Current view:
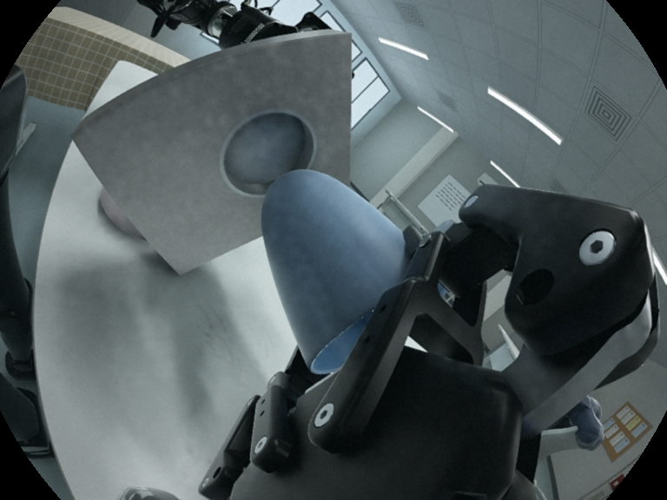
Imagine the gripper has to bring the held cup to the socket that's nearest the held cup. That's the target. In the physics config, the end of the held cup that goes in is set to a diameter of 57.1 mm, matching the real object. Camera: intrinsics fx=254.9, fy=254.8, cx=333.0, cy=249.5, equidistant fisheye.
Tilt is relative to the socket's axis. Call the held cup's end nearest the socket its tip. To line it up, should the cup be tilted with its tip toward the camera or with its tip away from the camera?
Tilt it 5° with its tip toward the camera.

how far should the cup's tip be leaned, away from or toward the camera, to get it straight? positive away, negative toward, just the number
-5°

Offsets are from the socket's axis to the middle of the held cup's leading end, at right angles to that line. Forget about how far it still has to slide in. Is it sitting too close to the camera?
No

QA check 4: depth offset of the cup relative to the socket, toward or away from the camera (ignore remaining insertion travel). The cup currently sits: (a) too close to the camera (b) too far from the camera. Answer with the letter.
b

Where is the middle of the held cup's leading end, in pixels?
(295, 198)

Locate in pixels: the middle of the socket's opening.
(270, 156)

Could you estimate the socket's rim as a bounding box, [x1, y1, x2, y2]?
[223, 112, 313, 194]

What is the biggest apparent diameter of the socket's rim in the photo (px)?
95

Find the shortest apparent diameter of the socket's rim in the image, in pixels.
76

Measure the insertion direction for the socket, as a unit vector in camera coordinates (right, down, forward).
[-0.48, -0.72, 0.50]

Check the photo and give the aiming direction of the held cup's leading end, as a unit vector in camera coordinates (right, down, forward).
[-0.46, -0.68, 0.57]

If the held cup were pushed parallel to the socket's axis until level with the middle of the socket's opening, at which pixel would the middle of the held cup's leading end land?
(288, 187)

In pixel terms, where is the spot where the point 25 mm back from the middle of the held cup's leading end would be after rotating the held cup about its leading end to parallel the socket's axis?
(310, 221)

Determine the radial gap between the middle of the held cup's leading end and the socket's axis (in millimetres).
32
